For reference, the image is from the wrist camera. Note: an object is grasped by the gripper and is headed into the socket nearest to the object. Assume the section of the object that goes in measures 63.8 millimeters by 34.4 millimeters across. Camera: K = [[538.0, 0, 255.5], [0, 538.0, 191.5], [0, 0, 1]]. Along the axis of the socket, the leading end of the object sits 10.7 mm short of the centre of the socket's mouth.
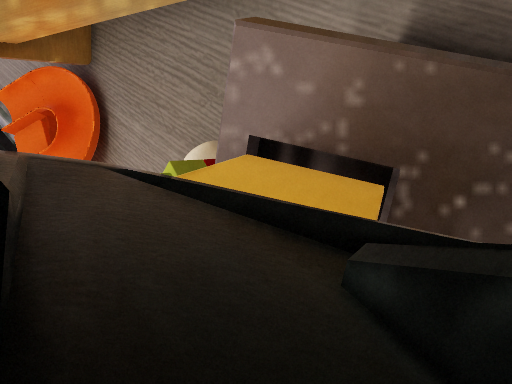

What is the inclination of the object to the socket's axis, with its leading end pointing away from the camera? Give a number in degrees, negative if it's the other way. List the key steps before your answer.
Leading end at (289, 290)
10 mm back along its center line: (280, 304)
If it were straight, that would be at (283, 311)
The difference has a component of 5.8 px nearer to the camera
At about 3.64 px/mm, that's 5.8 / 3.64 = 1.6 mm
Its rear end leans asin(1.6 / 10) = 9° that way, so its leading end points further from the camera
Final answer: 9
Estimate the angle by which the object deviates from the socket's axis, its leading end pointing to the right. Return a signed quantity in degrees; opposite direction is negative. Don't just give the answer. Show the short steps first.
Leading end at (289, 290)
10 mm back along its center line: (280, 304)
If it were straight, that would be at (283, 311)
The difference has a component of 4.7 px to the left
At about 4.27 px/mm, that's 4.7 / 4.27 = 1.1 mm
Its rear end leans asin(1.1 / 10) = 6° that way, so its leading end points to the right
Final answer: 6
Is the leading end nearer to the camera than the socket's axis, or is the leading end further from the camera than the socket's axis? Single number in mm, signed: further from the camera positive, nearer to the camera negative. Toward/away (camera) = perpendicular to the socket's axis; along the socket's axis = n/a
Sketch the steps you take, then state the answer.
Leading end at (289, 290), socket at (298, 269)
Gap along the axis ≈ 10.7 mm
Pushed straight in, it lands at (295, 271)
Its miss has a component of 2.7 px further from the camera
Scale that way ≈ 3.27 px/mm
Offset = 2.7 / 3.27 = 0.8 mm
Final answer: 0.8
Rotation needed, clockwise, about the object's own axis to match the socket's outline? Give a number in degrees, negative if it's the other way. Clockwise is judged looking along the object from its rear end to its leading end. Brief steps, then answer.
Across its leading end, its midline runs from (226, 273) to (356, 309)
Matched to the socket, that would run from (226, 272) to (356, 310)
So it's rolled about 1° anticlockwise
Final answer: 1
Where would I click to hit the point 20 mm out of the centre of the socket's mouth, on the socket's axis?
(286, 308)
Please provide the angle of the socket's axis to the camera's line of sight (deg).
28 degrees
